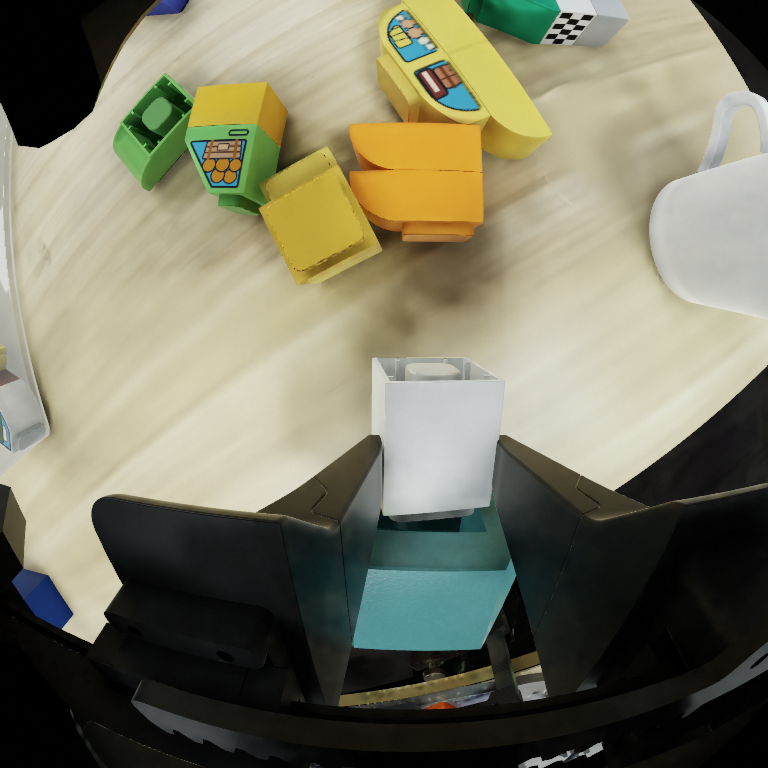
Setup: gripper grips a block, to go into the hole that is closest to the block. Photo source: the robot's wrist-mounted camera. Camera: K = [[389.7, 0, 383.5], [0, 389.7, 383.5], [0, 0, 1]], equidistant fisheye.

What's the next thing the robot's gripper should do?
Turn the block 9° clockwise, as seen from its tail end. Then push it straight in.

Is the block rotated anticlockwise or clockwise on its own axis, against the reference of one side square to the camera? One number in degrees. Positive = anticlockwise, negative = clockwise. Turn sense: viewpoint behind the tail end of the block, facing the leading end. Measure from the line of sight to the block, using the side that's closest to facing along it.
15

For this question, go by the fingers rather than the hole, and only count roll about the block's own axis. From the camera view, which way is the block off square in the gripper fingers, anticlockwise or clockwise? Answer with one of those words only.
anticlockwise

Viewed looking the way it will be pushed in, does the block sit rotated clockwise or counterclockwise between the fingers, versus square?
counterclockwise
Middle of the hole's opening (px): [424, 499]
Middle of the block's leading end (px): [425, 497]
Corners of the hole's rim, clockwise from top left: [373, 472], [468, 475], [486, 532], [366, 529]
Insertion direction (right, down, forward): [-0.04, 0.96, 0.27]
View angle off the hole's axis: 58°

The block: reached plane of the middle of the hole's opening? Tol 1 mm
Yes
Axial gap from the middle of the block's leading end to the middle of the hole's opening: 1 mm
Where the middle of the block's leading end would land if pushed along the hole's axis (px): [424, 500]
